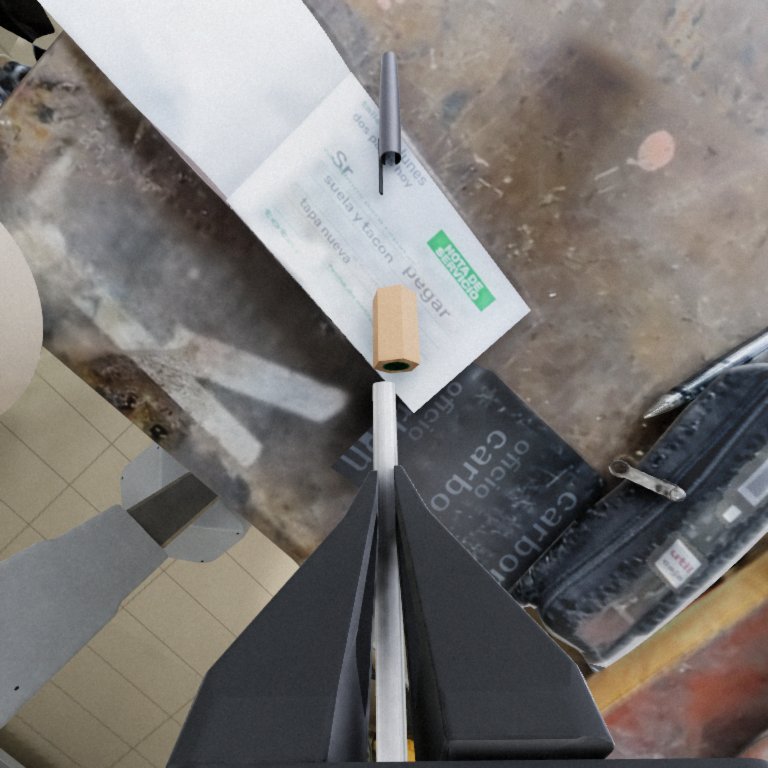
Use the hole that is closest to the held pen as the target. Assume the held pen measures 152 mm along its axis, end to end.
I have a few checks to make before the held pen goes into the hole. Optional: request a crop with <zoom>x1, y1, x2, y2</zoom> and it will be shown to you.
<zoom>330, 320, 450, 440</zoom>
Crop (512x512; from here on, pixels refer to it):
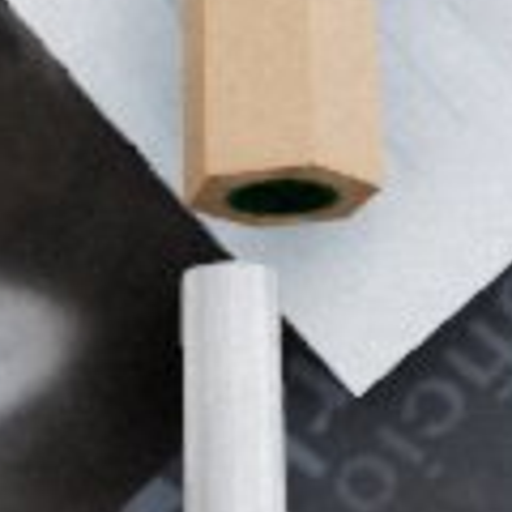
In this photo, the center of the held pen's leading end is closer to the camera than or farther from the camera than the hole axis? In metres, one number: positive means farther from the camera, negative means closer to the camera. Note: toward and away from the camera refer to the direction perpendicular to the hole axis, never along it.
0.002
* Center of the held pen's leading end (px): (230, 275)
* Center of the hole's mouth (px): (282, 198)
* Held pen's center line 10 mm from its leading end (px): (232, 368)
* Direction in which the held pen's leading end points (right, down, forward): [-0.02, -0.96, 0.27]
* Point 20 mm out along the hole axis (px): (288, 385)
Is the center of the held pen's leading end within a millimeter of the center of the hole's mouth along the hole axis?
No
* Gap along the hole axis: 0.008 m
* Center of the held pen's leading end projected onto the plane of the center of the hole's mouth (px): (228, 205)
